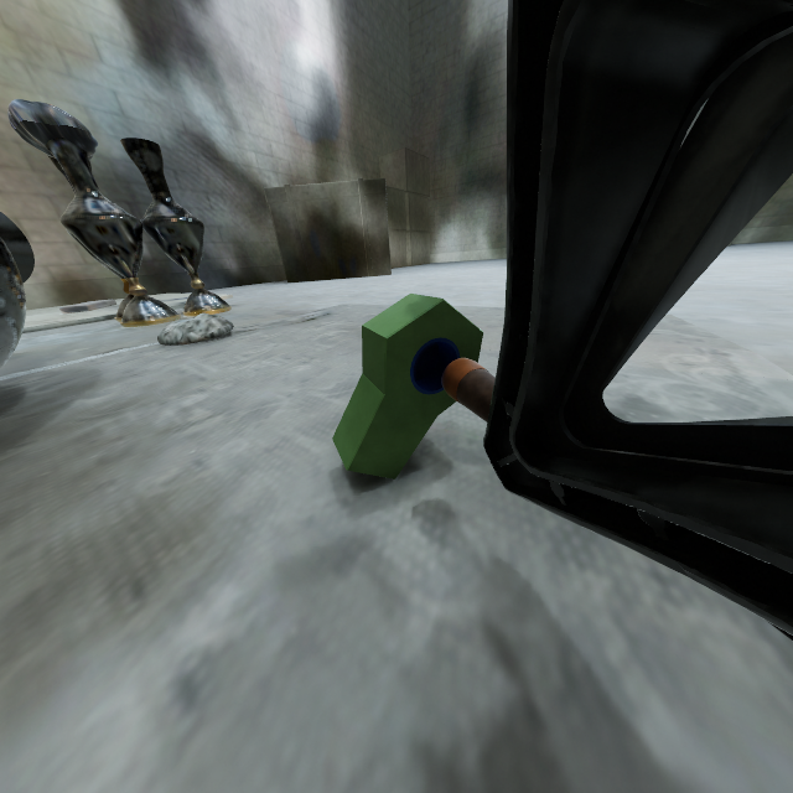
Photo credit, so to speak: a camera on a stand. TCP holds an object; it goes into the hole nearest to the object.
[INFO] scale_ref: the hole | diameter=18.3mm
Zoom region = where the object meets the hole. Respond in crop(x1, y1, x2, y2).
crop(390, 290, 520, 420)
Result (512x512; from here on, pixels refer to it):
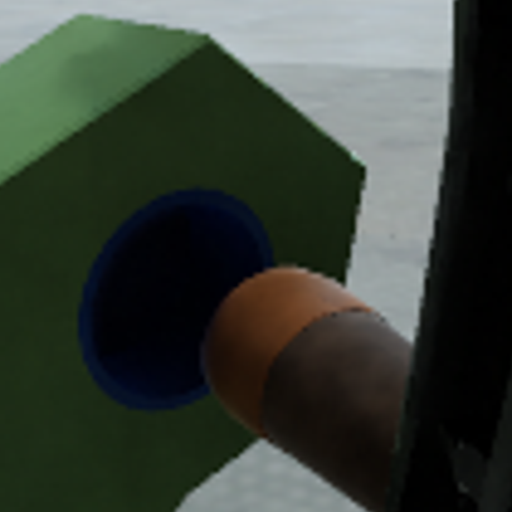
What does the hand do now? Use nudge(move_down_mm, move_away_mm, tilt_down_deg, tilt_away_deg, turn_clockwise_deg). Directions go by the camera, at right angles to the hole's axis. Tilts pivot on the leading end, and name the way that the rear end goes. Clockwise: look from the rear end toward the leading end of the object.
nudge(1.1, -2.3, -6, 3, 0)
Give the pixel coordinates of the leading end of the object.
(257, 331)
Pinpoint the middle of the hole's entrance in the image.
(180, 304)
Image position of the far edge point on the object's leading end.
(303, 356)
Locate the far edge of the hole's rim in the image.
(246, 339)
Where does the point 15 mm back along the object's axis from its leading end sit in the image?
(367, 412)
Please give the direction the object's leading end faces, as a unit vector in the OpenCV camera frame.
[-0.35, -0.47, 0.81]
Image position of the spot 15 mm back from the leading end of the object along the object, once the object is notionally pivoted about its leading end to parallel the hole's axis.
(385, 398)
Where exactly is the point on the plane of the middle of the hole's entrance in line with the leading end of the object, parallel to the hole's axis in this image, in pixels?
(203, 302)
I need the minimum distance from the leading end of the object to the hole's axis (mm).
2.5 mm
